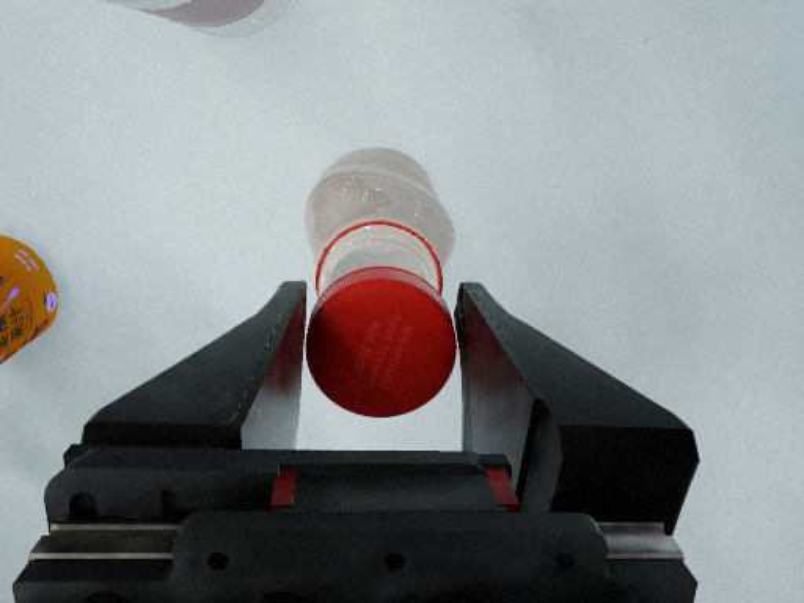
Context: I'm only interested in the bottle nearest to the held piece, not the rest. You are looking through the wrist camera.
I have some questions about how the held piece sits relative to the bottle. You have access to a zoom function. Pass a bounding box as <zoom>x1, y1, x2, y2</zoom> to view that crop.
<zoom>280, 130, 560, 410</zoom>
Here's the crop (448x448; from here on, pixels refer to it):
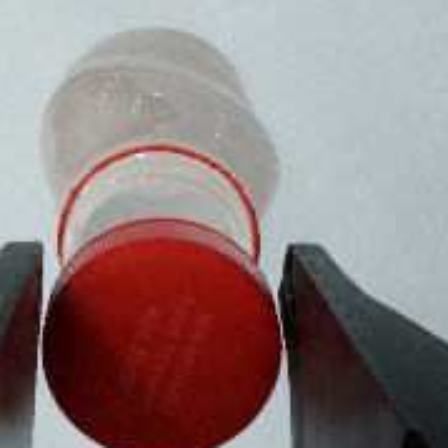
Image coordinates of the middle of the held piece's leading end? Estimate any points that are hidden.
(161, 328)
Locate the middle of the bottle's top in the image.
(157, 266)
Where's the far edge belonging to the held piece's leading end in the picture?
(157, 431)
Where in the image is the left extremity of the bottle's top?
(64, 262)
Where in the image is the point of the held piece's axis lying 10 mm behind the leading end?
(162, 352)
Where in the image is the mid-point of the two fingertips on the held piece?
(161, 335)
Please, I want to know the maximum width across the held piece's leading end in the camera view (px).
231 px
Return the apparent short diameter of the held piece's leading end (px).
213 px
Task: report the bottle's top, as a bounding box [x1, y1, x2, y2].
[66, 177, 249, 349]
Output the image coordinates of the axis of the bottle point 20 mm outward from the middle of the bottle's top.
(155, 308)
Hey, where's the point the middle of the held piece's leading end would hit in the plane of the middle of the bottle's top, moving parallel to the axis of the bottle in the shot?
(163, 295)
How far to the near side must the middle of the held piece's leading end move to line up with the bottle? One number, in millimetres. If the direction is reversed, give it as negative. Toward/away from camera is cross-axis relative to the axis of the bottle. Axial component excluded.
5.7
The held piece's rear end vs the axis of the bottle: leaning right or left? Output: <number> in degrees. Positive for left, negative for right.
-1
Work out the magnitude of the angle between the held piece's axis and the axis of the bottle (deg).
2°
